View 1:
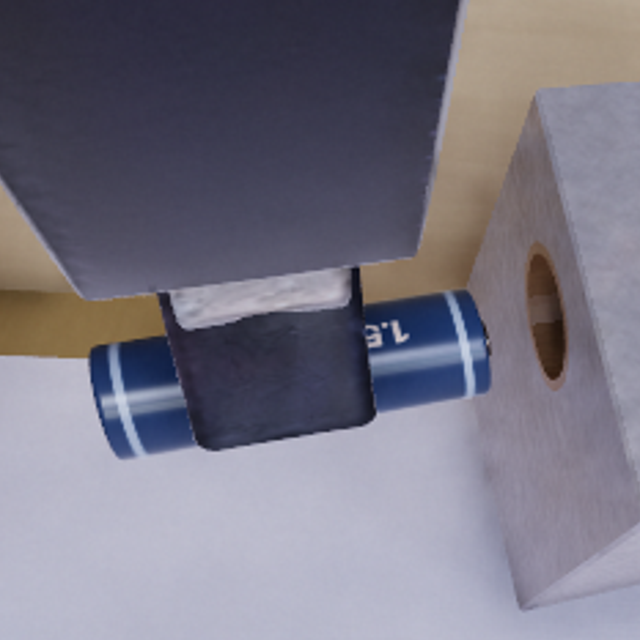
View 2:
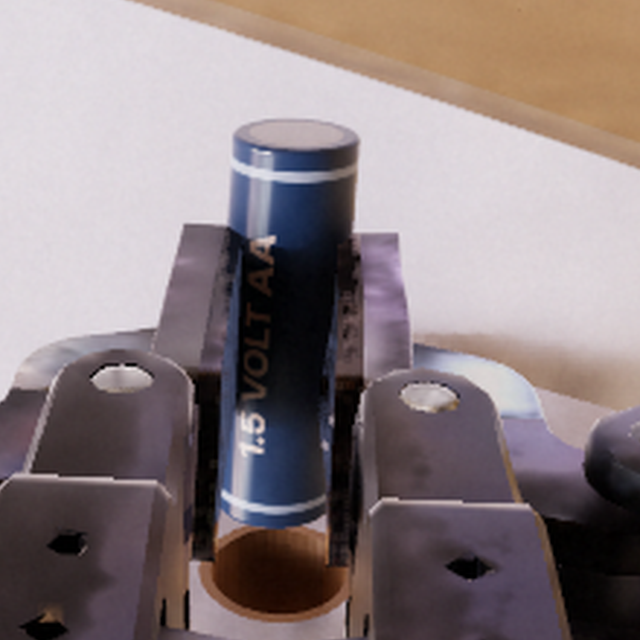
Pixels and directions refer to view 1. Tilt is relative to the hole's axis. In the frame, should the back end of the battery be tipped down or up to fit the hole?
up

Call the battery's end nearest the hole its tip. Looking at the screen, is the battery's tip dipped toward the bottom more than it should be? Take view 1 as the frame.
No

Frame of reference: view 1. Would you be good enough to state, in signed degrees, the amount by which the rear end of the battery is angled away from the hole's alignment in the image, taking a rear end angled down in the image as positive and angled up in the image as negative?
+1.8°

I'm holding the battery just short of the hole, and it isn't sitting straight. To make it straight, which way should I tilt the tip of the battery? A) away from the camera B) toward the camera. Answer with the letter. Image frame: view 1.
A

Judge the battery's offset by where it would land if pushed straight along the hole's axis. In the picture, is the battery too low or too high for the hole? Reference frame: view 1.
It's too low in the picture.
